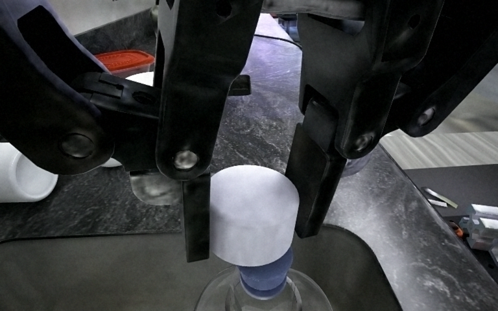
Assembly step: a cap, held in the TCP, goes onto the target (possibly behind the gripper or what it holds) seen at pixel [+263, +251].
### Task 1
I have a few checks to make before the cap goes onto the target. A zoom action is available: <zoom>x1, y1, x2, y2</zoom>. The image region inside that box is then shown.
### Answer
<zoom>180, 150, 330, 300</zoom>
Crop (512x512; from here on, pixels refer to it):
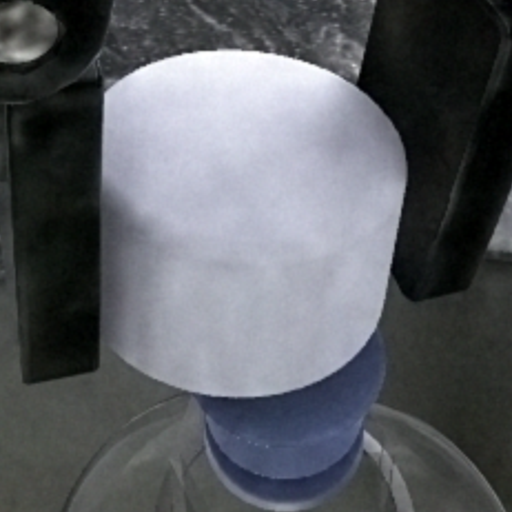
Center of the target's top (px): (283, 347)
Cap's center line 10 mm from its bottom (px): (238, 194)
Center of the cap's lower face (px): (231, 267)
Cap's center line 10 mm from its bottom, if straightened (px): (228, 199)
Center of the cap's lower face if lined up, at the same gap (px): (283, 316)
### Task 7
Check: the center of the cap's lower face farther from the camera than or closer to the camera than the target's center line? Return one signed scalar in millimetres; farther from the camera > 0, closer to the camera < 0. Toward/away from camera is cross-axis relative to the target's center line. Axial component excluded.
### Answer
6.3
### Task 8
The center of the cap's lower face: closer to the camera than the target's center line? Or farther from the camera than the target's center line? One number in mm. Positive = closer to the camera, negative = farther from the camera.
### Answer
-6.3
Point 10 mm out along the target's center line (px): (283, 281)
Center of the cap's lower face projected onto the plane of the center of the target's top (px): (233, 298)
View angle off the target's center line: 36°
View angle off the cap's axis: 45°
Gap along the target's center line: 4.9 mm
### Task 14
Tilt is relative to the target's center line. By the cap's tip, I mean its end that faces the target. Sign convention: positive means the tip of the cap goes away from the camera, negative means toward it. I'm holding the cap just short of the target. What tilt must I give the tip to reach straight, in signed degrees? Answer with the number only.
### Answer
4
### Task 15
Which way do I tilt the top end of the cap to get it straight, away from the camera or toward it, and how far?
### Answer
Toward the camera, 4 degrees
